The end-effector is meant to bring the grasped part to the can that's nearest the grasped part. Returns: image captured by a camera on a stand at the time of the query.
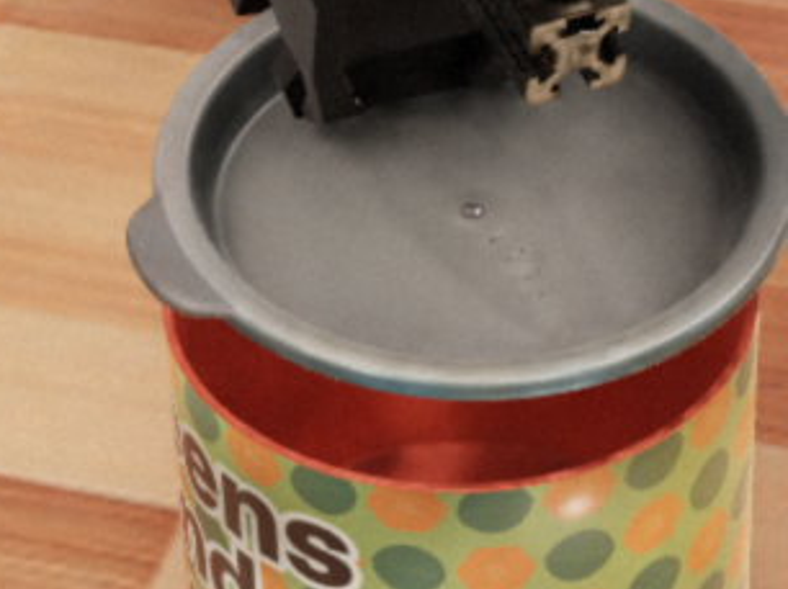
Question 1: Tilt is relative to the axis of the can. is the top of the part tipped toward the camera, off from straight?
yes
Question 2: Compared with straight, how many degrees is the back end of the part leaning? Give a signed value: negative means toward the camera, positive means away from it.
-3°
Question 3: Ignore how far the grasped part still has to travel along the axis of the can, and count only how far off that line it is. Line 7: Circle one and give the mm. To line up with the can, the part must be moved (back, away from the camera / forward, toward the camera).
Back, away from the camera, 2.2 mm
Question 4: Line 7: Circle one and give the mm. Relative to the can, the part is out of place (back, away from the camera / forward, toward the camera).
Forward, toward the camera, 2.2 mm
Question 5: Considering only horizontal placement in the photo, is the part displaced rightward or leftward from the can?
It's displaced rightward.
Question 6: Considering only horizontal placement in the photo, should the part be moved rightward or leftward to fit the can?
It should be moved leftward.
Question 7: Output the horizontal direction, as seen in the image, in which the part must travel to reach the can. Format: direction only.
left
